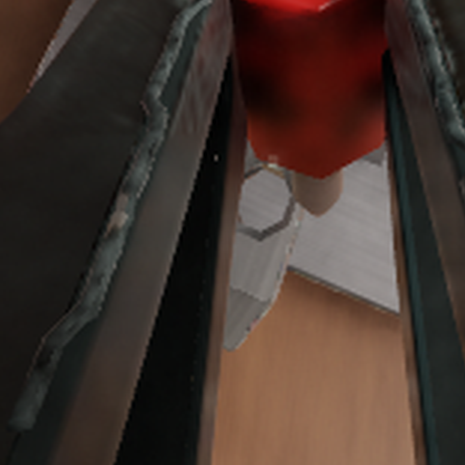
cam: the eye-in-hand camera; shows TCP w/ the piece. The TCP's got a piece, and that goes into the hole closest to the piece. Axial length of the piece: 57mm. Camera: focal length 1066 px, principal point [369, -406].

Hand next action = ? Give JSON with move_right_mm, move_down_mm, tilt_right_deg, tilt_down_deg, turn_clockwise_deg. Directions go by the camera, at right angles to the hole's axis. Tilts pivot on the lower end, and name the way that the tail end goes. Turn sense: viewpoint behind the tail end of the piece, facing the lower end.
{"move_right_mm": -7.4, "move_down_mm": -2.1, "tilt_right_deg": 0, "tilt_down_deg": 16, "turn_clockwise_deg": 0}
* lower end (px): [318, 205]
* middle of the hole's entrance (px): [260, 195]
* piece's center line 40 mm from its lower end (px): [313, 26]
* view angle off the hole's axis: 5°
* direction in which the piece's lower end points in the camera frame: [-0.02, 0.76, 0.65]
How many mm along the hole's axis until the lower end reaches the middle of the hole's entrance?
Hard to tell when looking along the axis: roughly 11 to 27 mm. A side view would settle it.
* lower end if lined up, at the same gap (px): [253, 183]
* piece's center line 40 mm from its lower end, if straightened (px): [313, 165]
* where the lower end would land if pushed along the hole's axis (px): [319, 215]
